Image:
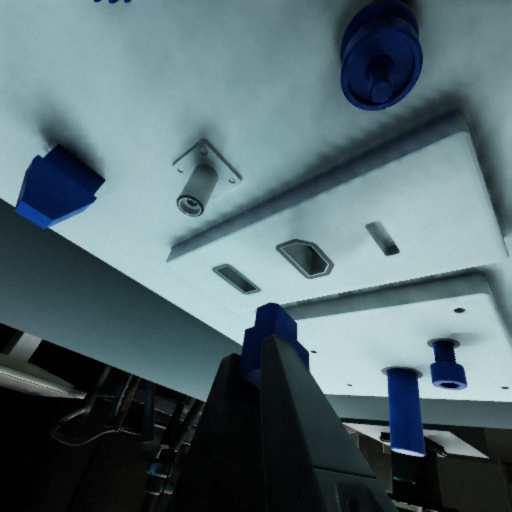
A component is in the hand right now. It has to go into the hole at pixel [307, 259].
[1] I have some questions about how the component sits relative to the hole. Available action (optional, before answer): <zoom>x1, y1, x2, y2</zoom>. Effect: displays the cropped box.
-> <zoom>220, 220, 370, 370</zoom>
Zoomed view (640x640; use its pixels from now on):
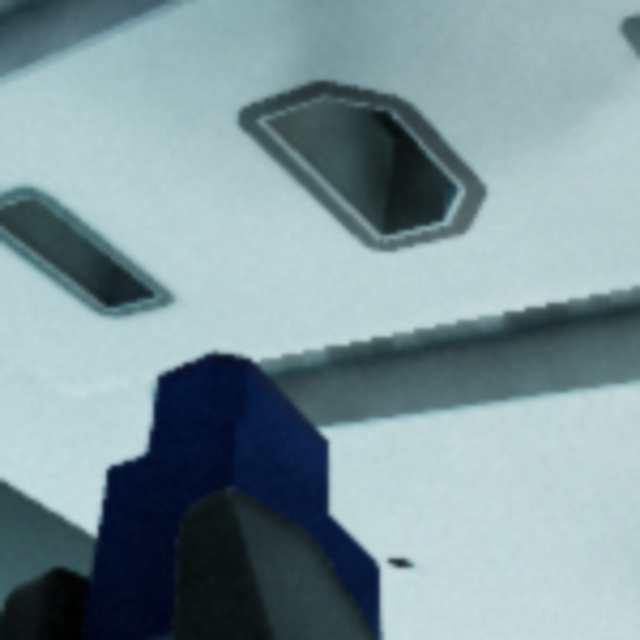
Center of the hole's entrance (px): (373, 168)
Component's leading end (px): (250, 415)
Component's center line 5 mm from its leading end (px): (248, 463)
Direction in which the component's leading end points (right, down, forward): [0.10, -0.63, 0.77]
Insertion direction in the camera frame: [0.22, -0.78, 0.58]
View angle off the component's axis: 50.8°
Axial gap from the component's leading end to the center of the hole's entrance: 19.0 mm
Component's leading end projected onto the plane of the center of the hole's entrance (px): (284, 234)

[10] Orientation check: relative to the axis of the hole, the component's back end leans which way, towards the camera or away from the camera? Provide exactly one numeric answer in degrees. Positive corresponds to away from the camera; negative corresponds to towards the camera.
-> -14.2

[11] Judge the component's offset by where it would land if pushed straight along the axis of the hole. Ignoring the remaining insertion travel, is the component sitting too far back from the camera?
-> Yes.

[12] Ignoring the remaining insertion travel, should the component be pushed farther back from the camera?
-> No.

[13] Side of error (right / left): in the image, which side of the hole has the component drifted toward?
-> Left

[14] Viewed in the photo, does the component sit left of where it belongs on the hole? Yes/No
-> Yes

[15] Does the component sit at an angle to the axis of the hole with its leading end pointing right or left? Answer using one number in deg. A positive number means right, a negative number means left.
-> -6.8

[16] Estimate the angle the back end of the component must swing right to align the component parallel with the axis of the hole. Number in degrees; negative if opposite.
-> -6.8
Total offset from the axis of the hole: 14.3 mm
